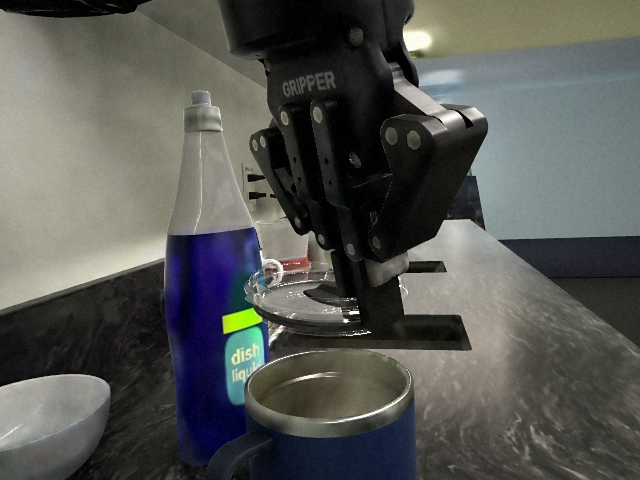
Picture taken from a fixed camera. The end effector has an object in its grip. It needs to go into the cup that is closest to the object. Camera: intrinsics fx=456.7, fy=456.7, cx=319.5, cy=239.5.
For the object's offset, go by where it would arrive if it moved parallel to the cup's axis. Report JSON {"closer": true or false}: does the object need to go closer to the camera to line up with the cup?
{"closer": true}

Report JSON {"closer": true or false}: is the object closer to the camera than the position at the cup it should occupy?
{"closer": false}

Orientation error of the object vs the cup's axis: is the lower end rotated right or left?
Left

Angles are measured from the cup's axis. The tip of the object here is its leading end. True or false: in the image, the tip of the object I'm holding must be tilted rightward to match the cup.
True

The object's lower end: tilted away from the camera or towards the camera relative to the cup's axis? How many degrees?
Away, 2°

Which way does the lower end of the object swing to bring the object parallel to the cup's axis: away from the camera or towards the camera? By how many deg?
Towards, 2°

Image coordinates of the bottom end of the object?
(325, 310)

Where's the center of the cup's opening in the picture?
(328, 377)

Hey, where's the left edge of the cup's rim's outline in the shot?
(250, 381)

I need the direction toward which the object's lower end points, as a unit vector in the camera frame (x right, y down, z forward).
[-0.03, 0.99, 0.16]

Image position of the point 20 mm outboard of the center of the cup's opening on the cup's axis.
(326, 341)

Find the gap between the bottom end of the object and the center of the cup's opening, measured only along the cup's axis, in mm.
32.1 mm

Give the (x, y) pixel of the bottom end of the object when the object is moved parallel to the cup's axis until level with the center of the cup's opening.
(328, 364)

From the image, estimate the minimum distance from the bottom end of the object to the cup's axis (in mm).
17.4 mm
